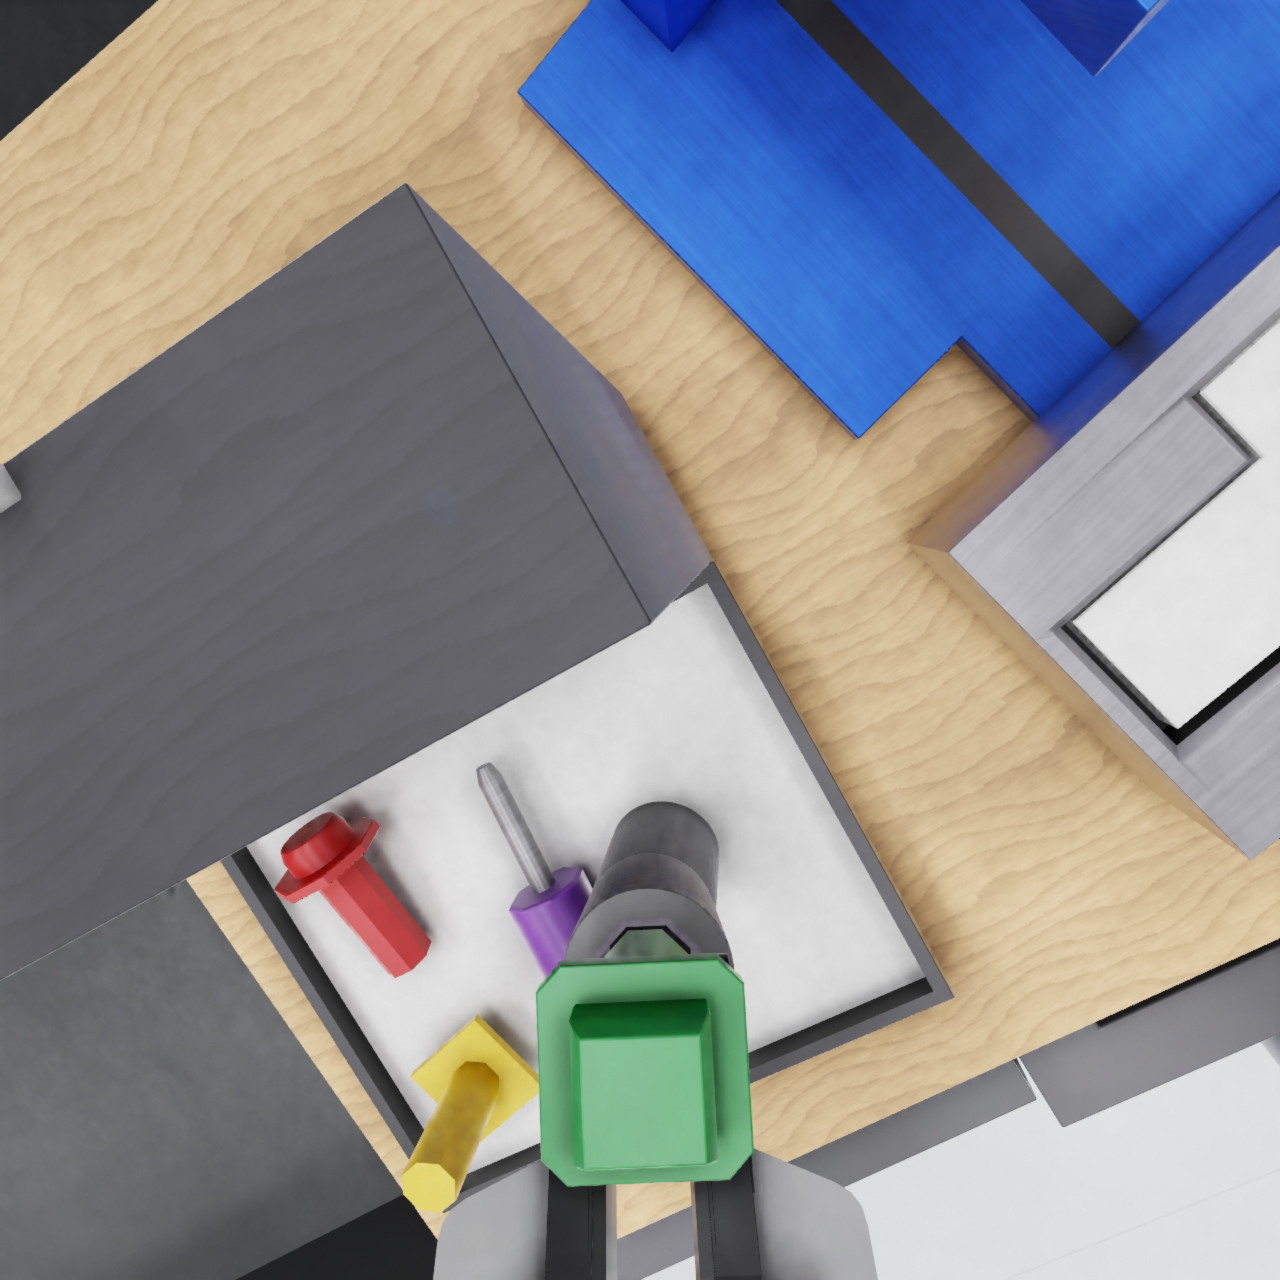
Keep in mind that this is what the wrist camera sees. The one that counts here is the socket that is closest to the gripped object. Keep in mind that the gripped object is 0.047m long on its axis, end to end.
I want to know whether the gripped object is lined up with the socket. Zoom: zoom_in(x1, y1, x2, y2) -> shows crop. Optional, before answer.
zoom_in(500, 820, 790, 1110)
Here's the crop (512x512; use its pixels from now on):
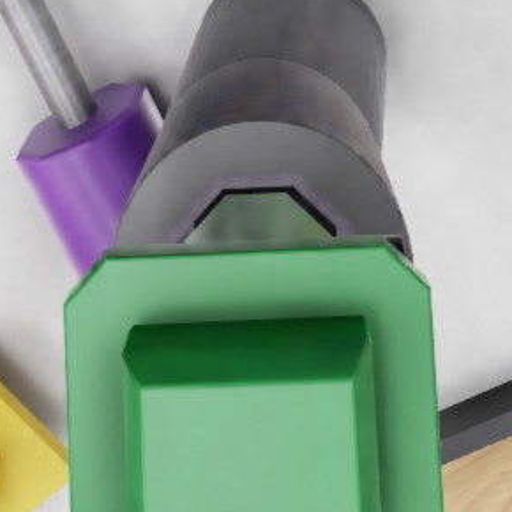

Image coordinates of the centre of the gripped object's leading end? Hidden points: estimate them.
(259, 268)

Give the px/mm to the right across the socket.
10.5

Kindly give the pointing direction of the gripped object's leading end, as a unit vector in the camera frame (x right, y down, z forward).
[0.02, 0.11, 0.99]

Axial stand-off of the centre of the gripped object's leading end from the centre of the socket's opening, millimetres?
Hard to tell from nearly end-on: about 0 to 16 mm. A side view would help.

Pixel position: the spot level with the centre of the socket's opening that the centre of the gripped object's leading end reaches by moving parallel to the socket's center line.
(260, 240)

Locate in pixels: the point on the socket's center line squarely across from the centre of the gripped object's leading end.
(260, 307)

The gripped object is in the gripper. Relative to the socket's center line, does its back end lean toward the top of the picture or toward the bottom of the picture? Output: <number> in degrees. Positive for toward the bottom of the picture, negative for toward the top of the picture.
+1

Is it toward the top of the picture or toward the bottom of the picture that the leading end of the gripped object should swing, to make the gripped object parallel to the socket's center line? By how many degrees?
Down, 1°

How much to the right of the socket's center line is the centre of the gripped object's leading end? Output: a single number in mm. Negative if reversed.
0

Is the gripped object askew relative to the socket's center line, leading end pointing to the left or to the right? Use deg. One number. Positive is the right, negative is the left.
0

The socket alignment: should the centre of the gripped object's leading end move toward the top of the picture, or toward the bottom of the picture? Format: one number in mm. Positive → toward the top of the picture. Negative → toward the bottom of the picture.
-3

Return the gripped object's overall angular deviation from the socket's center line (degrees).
1°
